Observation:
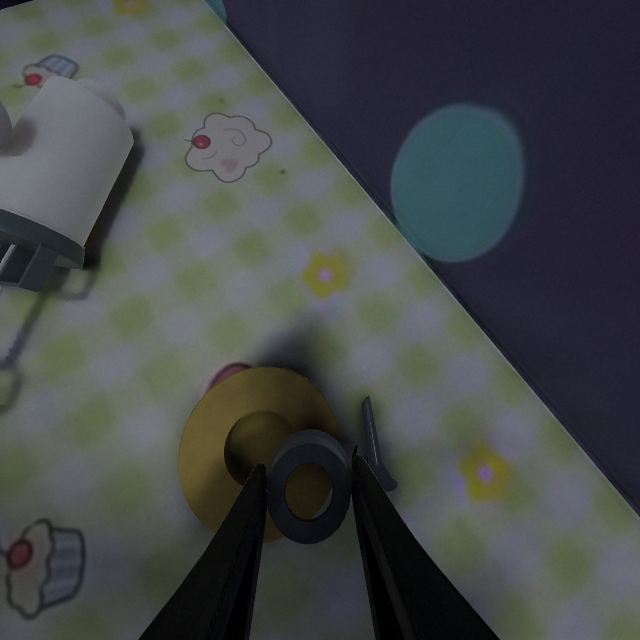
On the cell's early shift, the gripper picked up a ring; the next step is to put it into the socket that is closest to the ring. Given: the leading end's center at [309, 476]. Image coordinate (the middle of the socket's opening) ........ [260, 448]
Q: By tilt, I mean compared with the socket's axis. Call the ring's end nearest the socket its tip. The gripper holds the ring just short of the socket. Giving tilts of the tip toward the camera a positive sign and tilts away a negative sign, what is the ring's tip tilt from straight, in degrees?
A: -5.4°
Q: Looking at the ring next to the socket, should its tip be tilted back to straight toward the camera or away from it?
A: Its tip should be tilted back toward the camera.
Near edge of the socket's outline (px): [272, 410]
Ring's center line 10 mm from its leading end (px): [309, 485]
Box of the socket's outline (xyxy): [223, 409, 297, 489]
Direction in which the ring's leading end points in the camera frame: [-0.04, 0.32, 0.95]
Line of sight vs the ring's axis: 17.0 degrees
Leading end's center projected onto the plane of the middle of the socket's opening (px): [309, 457]
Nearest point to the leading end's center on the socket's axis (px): [250, 465]
